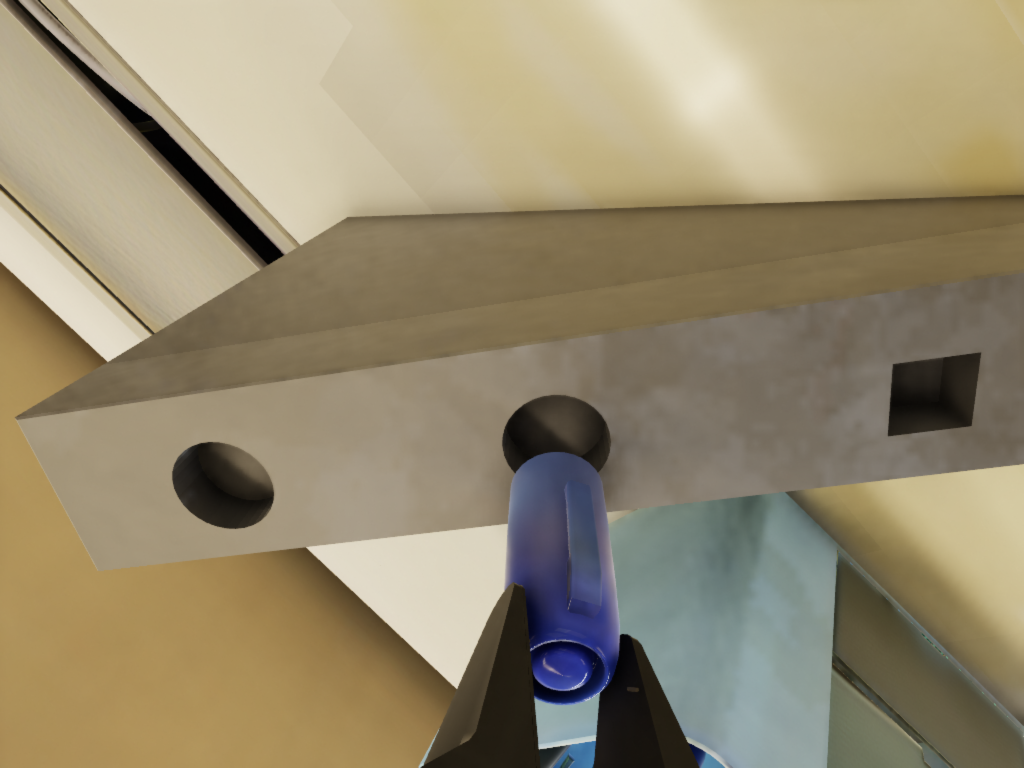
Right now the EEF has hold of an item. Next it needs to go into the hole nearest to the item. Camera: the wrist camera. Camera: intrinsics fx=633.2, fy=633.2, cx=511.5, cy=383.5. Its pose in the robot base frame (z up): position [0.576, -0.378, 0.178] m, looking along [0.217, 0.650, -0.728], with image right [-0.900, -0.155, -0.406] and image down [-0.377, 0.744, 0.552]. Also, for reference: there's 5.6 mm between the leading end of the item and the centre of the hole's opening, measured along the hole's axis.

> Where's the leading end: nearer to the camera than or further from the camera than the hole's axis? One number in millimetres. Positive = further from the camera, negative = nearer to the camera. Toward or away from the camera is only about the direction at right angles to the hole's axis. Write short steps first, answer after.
Leading end at (556, 490), hole at (556, 444)
Gap along the axis ≈ 5.6 mm
Pushed straight in, it lands at (556, 474)
Its miss has a component of 30.6 px further from the camera
Scale that way ≈ 4.25 px/mm
Offset = 30.6 / 4.25 = 7.2 mm
So: 7.2

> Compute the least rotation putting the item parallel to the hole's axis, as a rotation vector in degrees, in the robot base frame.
[0, 0, 0]

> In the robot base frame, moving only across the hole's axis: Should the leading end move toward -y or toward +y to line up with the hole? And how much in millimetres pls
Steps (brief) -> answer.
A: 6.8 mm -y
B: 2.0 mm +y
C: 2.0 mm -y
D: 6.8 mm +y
Move to the right ≈ 0.3 mm, along [-0.90, -0.22, -0.38]
Move further from the camera ≈ -7.2 mm, along [-0.31, 0.93, 0.19]
y: 0.3 × -0.22 + -7.2 × 0.93 = -6.8 mm
So: A

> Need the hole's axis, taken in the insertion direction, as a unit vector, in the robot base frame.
[0.31, 0.29, -0.91]

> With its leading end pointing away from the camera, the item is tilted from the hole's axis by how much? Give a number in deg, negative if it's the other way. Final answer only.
0

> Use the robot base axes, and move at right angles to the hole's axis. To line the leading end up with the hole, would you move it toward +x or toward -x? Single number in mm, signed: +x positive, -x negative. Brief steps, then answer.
Move to the right ≈ 0.3 mm, along [-0.90, -0.22, -0.38]
Move further from the camera ≈ -7.2 mm, along [-0.31, 0.93, 0.19]
x: 0.3 × -0.9 + -7.2 × -0.31 = 2.0 mm
So: 2.0

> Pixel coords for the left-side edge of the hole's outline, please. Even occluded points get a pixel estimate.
(502, 445)

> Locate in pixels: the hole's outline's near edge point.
(554, 394)

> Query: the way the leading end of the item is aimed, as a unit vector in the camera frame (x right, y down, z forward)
[0.04, -0.41, 0.91]

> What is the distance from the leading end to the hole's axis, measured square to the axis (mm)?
7.2 mm
